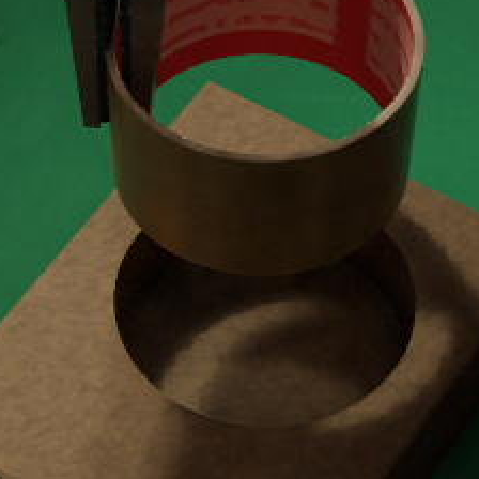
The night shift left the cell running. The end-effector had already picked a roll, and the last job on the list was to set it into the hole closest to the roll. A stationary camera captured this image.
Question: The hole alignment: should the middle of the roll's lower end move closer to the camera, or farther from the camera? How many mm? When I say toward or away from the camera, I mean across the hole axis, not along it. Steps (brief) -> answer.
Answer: Bottom at [258, 157], hole at [262, 298]
Gap along the axis ≈ 31.5 mm
Pushed straight in, it lands at [257, 224]
Its miss has a component of 73.5 px farther from the camera
Scale that way ≈ 2.87 px/mm
Offset = 73.5 / 2.87 = 25.6 mm
So: closer, 25.6 mm
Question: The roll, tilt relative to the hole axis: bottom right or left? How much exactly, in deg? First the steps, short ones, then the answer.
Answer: Bottom at [258, 157]
30 mm back along its center line: [261, 86]
If it were straight, that would be at [260, 88]
The difference has a component of 0.6 px right
At about 3.84 px/mm, that's 0.6 / 3.84 = 0.2 mm
Its tail end leans asin(0.2 / 30) = 0° that way
So: 0°
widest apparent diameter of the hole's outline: 302 px
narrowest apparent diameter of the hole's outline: 246 px
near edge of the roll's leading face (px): [255, 276]
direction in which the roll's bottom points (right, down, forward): [0.13, 0.60, 0.79]
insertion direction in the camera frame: [0.14, 0.59, 0.80]
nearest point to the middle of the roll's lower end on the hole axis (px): [264, 233]
